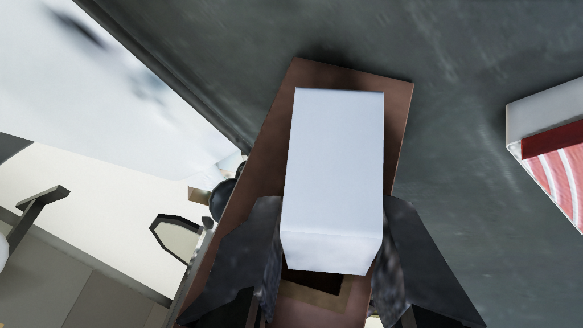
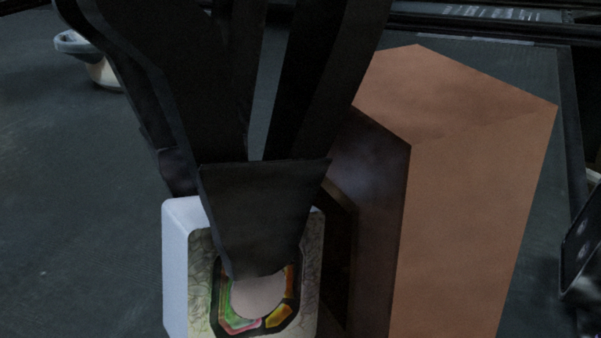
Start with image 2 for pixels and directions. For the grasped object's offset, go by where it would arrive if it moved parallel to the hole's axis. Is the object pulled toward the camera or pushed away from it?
pushed

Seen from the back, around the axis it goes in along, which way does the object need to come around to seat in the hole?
Clockwise

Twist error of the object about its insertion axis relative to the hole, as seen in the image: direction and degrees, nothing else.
counterclockwise 11.4°

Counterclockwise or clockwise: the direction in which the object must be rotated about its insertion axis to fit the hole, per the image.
clockwise

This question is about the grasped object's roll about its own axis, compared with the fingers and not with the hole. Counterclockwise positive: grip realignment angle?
+2.7°

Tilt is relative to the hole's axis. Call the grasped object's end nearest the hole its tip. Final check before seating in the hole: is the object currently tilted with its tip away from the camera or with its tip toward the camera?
It is tilted with its tip 7.9° away from the camera.

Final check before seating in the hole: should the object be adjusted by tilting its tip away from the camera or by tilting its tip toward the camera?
It should be adjusted by tilting its tip 7.9° toward the camera.

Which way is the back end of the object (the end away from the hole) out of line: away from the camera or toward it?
Toward it

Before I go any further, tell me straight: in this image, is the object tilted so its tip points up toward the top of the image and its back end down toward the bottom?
No

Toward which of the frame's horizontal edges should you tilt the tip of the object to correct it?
Toward the top edge
